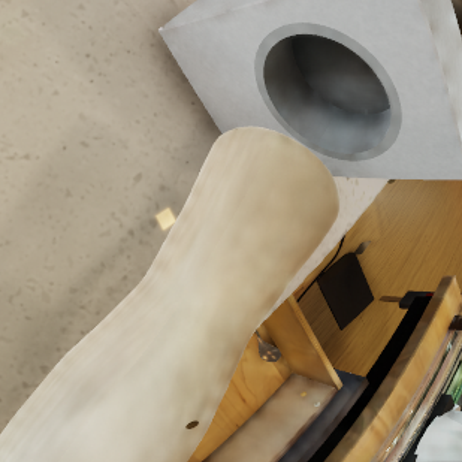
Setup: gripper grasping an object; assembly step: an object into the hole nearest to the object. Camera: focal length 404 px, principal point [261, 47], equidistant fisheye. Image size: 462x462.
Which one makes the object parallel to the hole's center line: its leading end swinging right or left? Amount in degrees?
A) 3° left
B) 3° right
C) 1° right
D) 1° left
B
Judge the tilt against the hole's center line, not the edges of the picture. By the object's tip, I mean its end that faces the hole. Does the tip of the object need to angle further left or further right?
Further right
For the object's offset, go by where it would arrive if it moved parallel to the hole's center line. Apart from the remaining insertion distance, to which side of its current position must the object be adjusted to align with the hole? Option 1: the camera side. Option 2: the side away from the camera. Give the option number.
1
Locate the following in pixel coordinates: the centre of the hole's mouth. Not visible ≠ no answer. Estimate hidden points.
[324, 99]
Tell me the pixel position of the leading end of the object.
[281, 171]
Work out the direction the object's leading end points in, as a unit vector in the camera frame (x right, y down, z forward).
[0.46, -0.57, 0.69]
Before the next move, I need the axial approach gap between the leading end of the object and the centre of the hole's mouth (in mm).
19.5
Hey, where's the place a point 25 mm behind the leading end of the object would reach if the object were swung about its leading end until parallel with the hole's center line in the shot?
[238, 234]
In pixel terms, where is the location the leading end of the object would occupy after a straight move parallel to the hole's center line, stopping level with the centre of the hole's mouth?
[309, 130]
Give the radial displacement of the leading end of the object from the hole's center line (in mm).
16.9
